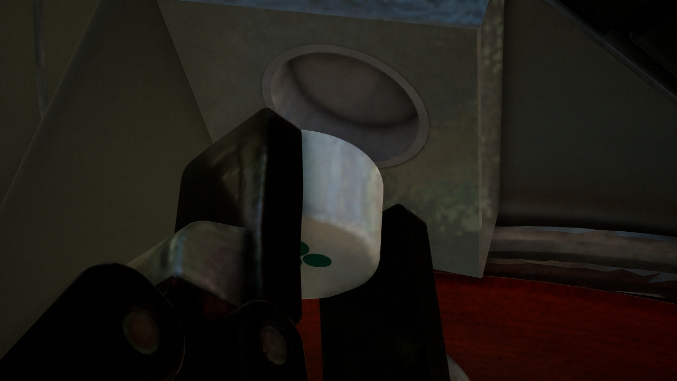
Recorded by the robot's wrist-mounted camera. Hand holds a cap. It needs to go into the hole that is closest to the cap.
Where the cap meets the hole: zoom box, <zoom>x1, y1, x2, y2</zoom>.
<zoom>170, 0, 490, 320</zoom>
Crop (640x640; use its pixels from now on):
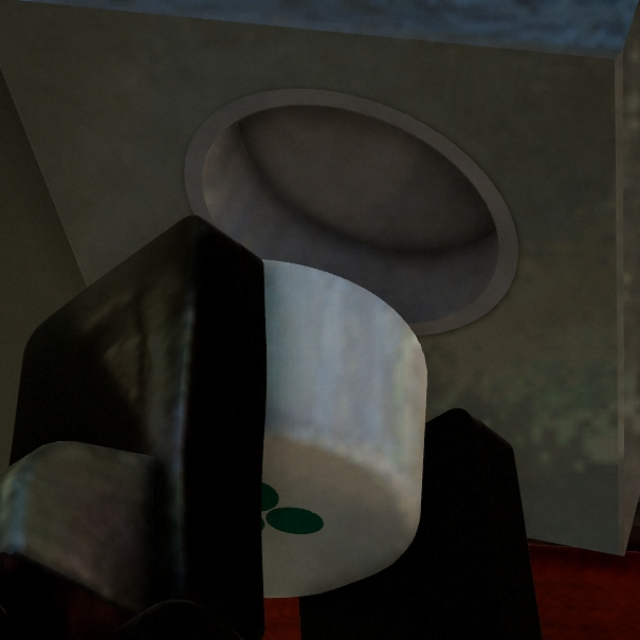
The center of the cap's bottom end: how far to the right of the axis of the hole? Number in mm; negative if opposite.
-2
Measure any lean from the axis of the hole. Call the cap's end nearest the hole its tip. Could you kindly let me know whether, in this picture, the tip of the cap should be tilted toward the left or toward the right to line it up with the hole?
The tip should be tilted toward the right.
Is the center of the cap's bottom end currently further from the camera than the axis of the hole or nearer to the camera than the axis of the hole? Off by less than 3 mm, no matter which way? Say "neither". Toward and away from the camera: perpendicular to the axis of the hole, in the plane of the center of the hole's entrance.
neither
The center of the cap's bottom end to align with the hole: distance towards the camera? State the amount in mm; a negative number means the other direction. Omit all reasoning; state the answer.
-2
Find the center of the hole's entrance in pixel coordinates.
(347, 221)
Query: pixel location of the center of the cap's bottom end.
(263, 357)
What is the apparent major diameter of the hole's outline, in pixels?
311
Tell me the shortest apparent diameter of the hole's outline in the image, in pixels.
198
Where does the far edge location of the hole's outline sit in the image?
(311, 305)
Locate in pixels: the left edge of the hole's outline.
(204, 160)
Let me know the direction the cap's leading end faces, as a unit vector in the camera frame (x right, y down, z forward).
[0.06, -0.81, 0.58]
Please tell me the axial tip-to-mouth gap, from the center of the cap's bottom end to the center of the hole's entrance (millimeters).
20
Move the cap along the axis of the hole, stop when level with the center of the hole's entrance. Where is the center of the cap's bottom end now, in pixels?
(331, 199)
